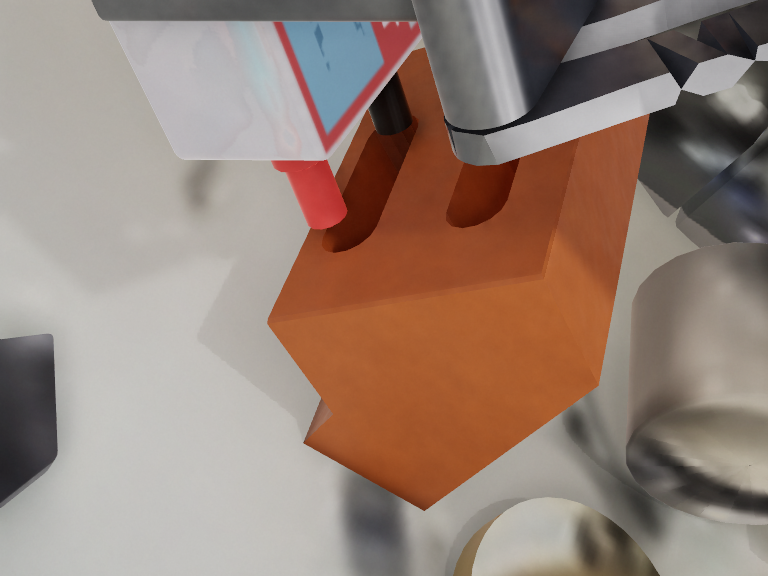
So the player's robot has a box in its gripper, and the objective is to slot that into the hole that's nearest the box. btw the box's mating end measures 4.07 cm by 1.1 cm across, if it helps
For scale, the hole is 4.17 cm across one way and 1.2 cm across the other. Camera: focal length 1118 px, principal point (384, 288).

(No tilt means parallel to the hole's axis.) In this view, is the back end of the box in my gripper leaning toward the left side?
No
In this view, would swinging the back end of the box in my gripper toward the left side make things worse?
No
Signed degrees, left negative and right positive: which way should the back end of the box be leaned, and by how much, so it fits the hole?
-9°
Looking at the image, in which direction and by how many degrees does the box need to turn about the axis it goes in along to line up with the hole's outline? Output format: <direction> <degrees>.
counterclockwise 9
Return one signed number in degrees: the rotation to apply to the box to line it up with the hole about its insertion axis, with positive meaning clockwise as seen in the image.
-9
